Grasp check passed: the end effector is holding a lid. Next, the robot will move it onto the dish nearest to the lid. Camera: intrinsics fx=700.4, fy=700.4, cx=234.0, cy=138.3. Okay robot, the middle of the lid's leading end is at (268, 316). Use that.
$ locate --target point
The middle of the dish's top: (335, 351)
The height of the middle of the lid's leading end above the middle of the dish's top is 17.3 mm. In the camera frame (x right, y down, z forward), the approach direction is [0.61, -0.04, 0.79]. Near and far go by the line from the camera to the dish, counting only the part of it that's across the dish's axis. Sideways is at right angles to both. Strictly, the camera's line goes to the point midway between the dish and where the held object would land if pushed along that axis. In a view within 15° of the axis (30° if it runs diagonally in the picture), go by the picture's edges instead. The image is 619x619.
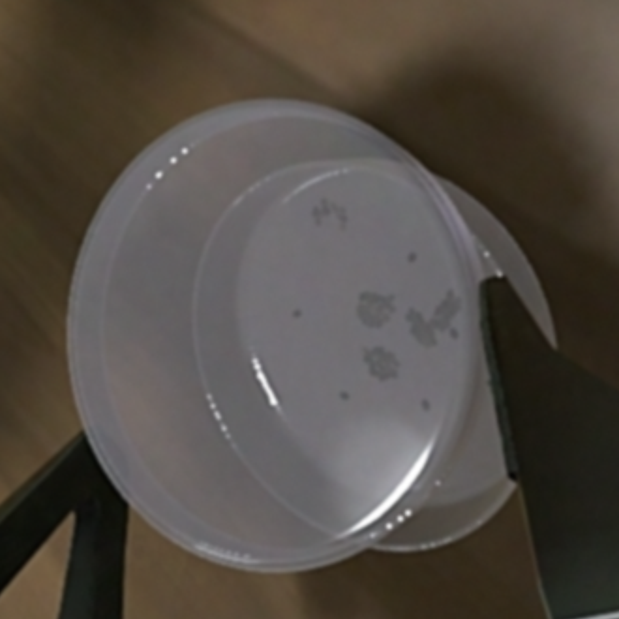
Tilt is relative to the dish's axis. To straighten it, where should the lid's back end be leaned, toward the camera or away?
It should be leaned away from the camera.
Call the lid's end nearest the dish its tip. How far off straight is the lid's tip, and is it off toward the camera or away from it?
16°, away from the camera
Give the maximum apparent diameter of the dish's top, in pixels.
411
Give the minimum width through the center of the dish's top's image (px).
321
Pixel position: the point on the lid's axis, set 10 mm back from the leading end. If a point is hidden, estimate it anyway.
(247, 315)
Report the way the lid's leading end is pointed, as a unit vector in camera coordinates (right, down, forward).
[0.47, 0.23, 0.85]
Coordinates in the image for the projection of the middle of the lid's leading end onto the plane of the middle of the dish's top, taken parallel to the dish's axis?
(310, 298)
